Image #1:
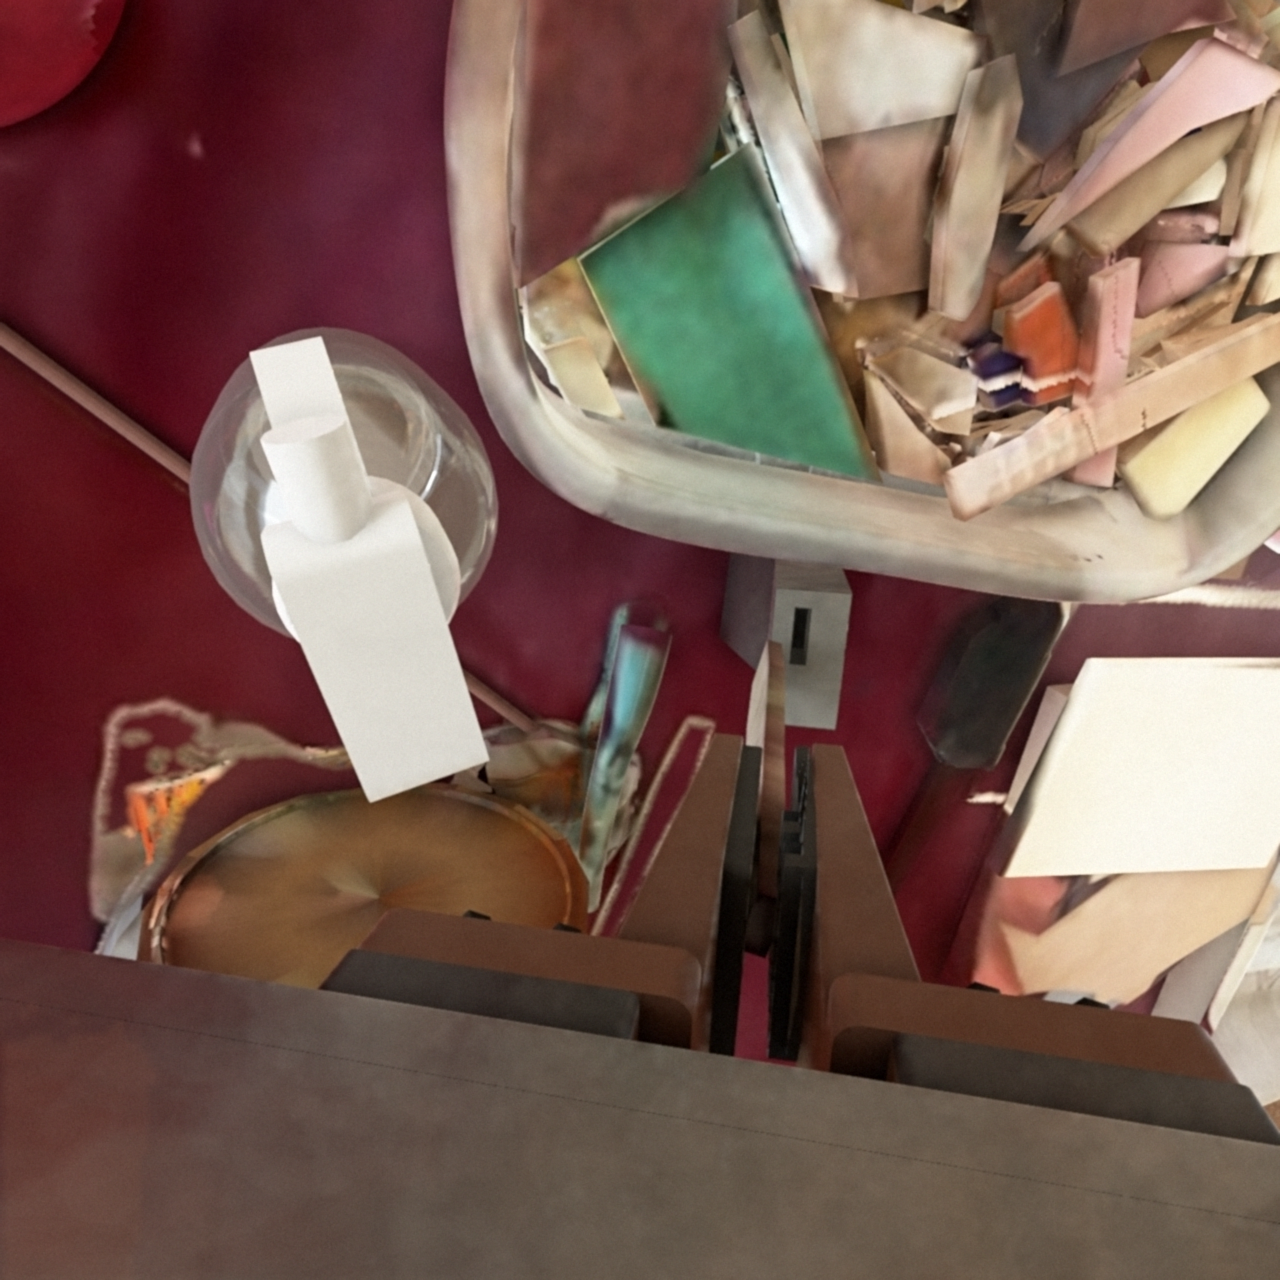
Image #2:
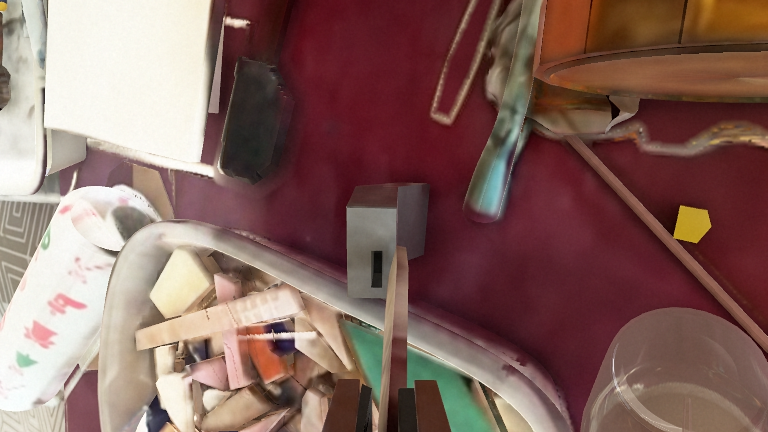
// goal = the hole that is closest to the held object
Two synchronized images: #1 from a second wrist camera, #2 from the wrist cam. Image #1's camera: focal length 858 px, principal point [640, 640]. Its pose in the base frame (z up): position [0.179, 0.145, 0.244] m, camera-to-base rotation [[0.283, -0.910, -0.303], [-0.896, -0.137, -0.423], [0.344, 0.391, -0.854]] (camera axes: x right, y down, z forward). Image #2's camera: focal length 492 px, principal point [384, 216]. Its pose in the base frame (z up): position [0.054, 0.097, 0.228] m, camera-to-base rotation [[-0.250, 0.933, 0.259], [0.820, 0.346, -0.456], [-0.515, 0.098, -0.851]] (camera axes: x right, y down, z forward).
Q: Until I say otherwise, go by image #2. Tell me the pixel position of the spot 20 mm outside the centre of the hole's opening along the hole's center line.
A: [373, 290]

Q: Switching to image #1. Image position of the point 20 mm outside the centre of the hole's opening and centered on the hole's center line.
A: [803, 659]

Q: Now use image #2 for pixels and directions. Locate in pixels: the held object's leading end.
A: [397, 261]

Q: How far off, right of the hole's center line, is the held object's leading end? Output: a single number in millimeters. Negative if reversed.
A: 7.5

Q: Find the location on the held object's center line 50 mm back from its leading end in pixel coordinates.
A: [395, 326]

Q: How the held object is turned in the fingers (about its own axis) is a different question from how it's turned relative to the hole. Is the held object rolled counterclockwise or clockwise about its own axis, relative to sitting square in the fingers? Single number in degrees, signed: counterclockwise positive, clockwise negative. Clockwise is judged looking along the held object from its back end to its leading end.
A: -13

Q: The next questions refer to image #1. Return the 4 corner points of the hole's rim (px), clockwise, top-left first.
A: [794, 607], [812, 608], [805, 665], [789, 664]

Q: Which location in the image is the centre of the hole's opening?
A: [800, 636]

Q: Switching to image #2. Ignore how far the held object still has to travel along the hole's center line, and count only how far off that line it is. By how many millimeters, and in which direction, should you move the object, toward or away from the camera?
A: 6.5 mm away from the camera

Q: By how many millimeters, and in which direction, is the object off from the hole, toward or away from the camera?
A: 6.5 mm toward the camera

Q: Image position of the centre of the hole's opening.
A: [376, 269]

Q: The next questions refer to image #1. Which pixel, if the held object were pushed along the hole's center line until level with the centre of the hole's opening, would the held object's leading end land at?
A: [767, 655]

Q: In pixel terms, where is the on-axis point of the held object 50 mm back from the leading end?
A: [765, 734]

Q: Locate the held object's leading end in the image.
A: [767, 663]

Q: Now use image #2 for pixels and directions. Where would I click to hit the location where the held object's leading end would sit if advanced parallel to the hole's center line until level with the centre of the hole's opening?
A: [397, 255]

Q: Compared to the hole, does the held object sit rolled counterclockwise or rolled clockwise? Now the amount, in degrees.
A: clockwise, 13°

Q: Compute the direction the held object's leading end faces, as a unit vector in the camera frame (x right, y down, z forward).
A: [0.04, -0.27, 0.96]

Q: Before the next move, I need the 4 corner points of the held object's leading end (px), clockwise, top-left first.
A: [396, 244], [406, 247], [398, 277], [388, 275]

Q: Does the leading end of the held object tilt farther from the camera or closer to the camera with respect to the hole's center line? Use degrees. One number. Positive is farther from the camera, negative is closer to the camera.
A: -1

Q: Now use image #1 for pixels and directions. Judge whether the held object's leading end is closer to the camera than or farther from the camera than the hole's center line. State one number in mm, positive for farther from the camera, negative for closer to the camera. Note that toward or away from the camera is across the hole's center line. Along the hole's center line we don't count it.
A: 4.8

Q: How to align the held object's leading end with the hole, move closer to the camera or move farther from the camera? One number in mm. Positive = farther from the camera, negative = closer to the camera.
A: -4.8
